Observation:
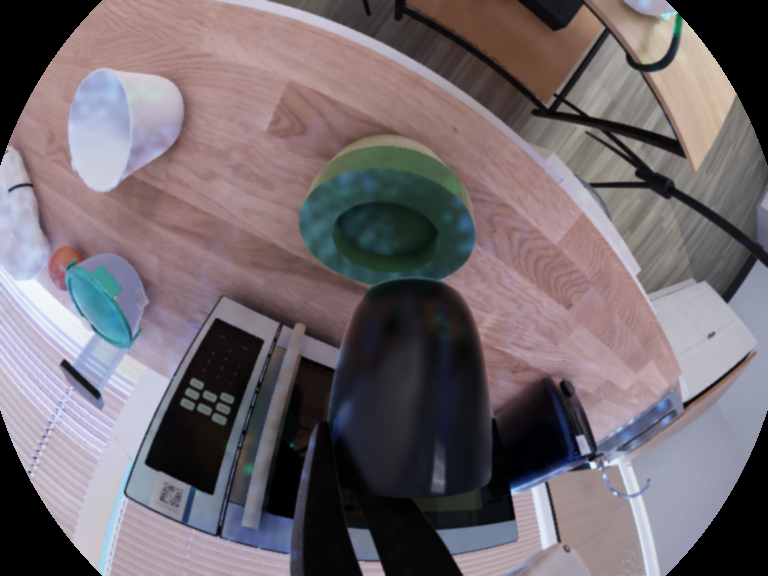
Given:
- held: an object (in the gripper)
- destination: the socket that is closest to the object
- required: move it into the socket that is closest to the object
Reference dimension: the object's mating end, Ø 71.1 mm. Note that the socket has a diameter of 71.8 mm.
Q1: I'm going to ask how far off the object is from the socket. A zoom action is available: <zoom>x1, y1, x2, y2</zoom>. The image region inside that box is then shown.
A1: <zoom>280, 100, 670, 490</zoom>
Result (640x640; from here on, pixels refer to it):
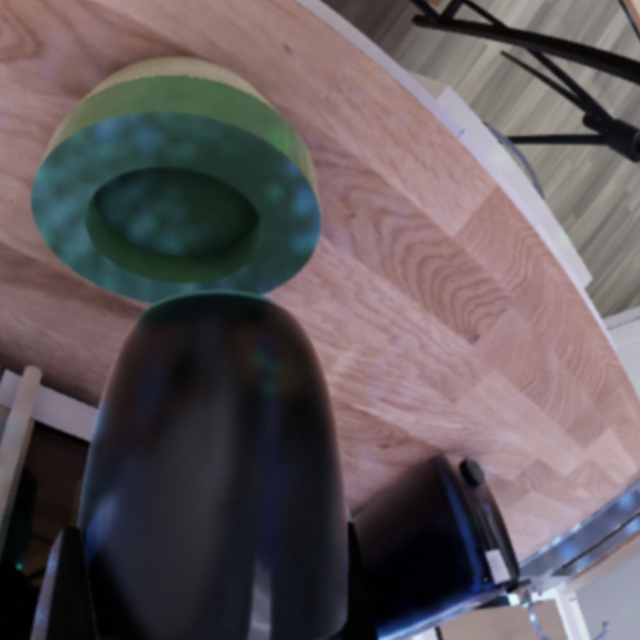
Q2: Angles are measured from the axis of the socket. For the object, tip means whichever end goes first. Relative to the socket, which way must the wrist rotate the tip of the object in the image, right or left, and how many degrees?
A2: Right, 3.2 degrees
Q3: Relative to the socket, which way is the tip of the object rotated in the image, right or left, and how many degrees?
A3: Left, 3.2 degrees
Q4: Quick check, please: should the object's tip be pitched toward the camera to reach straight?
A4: No
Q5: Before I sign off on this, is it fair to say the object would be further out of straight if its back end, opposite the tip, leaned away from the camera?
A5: Yes
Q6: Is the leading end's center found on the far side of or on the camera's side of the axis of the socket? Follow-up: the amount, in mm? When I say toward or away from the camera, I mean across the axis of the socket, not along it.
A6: far side, 3.5 mm
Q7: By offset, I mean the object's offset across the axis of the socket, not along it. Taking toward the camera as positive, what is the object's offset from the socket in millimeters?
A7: -3.5 mm
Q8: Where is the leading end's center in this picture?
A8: (218, 327)
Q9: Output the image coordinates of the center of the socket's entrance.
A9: (172, 233)
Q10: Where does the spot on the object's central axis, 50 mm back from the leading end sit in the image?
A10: (214, 466)
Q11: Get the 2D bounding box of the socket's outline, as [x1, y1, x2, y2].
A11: [85, 166, 262, 283]
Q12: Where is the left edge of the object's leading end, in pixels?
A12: (137, 323)
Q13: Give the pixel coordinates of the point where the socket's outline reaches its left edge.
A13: (85, 226)
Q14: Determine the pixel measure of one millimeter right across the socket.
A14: 2.5
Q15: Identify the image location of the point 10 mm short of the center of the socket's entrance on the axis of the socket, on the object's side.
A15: (170, 253)
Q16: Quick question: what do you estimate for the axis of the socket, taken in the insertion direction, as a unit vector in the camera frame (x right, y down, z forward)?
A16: [0.11, -0.86, 0.50]
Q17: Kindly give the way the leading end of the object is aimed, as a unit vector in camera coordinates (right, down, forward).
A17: [0.06, -0.89, 0.46]
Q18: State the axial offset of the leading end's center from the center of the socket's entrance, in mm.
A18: 38.7 mm
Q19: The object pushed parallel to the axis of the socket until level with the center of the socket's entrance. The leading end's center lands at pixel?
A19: (223, 244)
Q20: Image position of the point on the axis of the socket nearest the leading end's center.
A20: (161, 317)
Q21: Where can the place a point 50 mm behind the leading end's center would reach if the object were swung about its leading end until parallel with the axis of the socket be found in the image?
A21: (207, 465)
